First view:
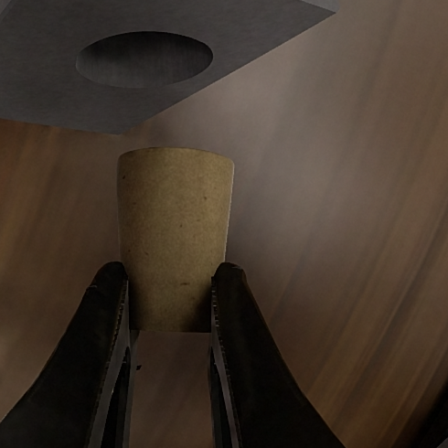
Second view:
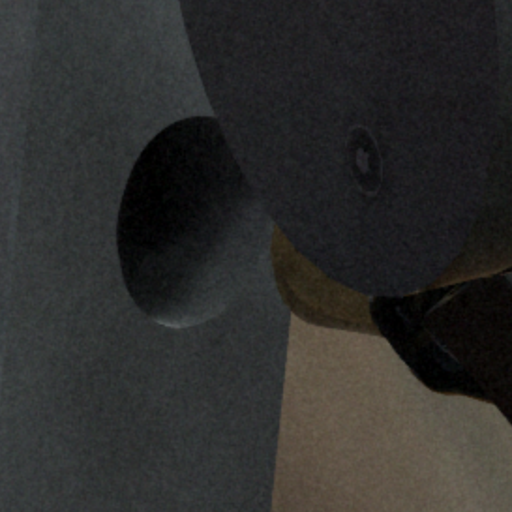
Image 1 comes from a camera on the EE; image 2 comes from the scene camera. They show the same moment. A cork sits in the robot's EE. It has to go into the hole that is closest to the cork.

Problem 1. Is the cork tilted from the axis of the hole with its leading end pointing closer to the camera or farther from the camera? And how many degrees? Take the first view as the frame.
2° farther
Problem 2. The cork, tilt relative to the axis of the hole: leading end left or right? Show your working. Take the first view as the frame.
Leading end at [175, 163]
30 mm back along its center line: [169, 328]
If it were straight, that would be at [190, 328]
The difference has a component of 20.3 px left
At about 5.9 px/mm, that's 20.3 / 5.9 = 3.4 mm
Its rear end leans asin(3.4 / 30) = 7° that way, so its leading end points right
So: right
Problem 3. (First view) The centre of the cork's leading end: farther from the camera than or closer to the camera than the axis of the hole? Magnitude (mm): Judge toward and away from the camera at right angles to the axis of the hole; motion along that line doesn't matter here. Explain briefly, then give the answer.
The first view: leading end at [175, 163], hole at [144, 62]
The second view: leading end at [337, 239], hole at [193, 220]
Let g be the gap along the axis, d the offset away from the first view's camera, and s the offset to the right in the first view
s ≈ 4.4 mm
In the first view it looks 18.7 mm out along the axis: 0.92 g + 0.4 d - 0.01 s = 18.7
In the second view it looks -1.4 mm across the axis (down is positive): 0.72 d - 0.69 s = -1.4
Solving: g = 19.4 mm, d = 2.3 mm
So: 2.3 mm farther
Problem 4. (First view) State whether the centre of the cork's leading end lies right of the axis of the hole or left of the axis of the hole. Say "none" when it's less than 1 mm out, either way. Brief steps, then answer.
Leading end at [175, 163], hole at [144, 62]
Gap along the axis ≈ 19.5 mm
Pushed straight in, it lands at [167, 65]
Its miss has a component of 22.8 px right
Scale that way ≈ 5.2 px/mm
Offset = 22.8 / 5.2 = 4.4 mm
So: right
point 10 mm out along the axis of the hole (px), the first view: [147, 112]
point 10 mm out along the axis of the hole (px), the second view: [252, 233]
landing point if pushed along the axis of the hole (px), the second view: [221, 214]
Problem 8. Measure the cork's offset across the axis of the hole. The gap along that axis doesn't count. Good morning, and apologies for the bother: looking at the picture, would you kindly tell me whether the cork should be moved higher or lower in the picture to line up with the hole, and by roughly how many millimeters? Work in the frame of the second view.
Lower, by 1.4 mm
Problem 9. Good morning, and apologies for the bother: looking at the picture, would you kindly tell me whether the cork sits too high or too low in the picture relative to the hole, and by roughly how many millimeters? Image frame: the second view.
Too high, by 1.4 mm
